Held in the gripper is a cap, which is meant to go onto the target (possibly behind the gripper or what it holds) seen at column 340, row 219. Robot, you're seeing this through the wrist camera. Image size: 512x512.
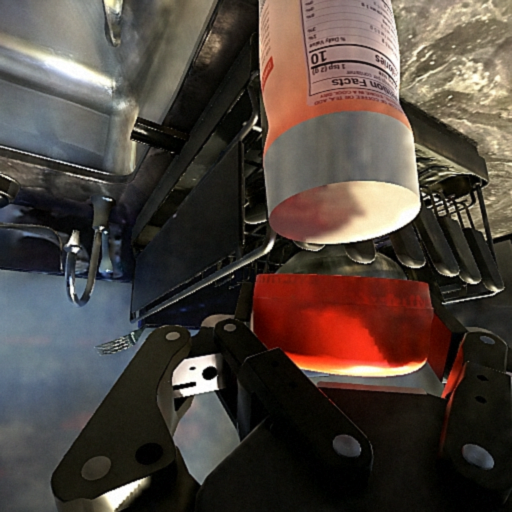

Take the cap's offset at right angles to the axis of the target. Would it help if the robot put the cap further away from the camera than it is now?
No

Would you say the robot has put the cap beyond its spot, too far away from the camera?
Yes

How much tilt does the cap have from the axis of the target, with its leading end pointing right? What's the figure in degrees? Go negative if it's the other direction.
6.8

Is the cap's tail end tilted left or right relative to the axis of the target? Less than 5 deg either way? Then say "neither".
Left

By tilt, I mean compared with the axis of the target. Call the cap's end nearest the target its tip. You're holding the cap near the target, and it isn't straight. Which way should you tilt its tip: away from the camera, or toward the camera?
away

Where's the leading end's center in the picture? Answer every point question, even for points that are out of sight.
(337, 279)

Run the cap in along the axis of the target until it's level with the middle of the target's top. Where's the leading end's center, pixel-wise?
(332, 222)

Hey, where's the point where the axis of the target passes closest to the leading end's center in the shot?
(346, 277)
